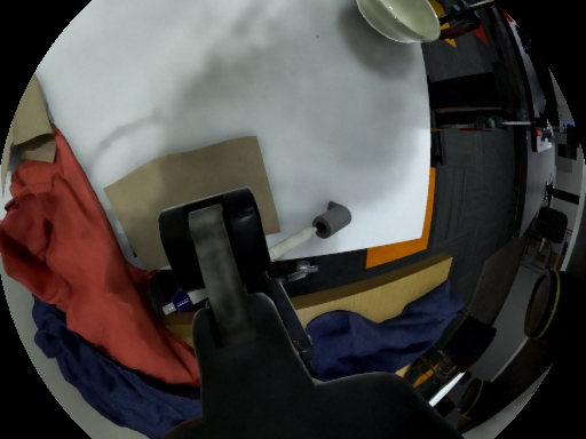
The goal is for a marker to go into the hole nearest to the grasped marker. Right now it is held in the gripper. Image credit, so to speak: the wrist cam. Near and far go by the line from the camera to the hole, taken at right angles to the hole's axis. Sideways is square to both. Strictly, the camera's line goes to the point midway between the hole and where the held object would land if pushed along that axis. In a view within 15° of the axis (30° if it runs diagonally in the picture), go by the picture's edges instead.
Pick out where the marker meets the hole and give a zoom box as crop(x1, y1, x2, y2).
crop(230, 200, 350, 320)
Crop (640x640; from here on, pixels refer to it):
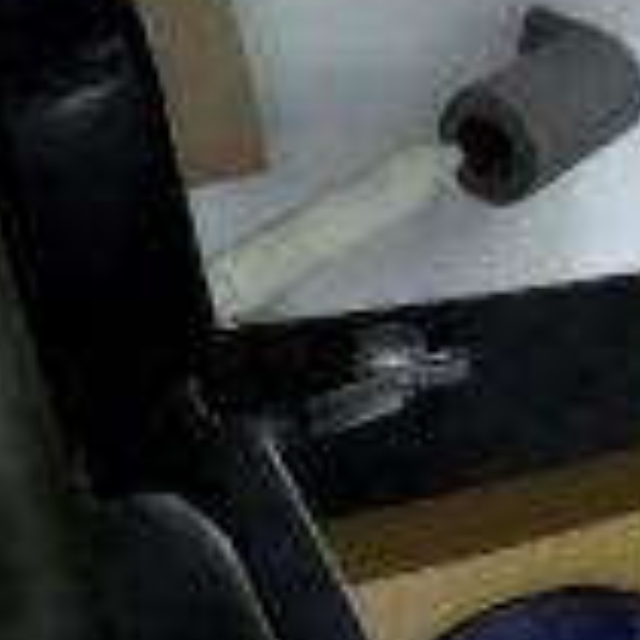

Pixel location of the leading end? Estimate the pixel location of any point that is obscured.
(458,152)

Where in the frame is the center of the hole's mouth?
(485,148)

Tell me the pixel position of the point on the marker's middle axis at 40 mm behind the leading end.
(280,254)

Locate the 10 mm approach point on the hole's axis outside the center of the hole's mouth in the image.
(448,169)

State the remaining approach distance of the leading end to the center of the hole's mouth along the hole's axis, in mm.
4.3 mm

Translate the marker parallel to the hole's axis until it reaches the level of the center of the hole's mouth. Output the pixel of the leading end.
(473,143)

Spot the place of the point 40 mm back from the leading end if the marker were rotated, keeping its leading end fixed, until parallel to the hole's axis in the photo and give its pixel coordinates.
(286,248)
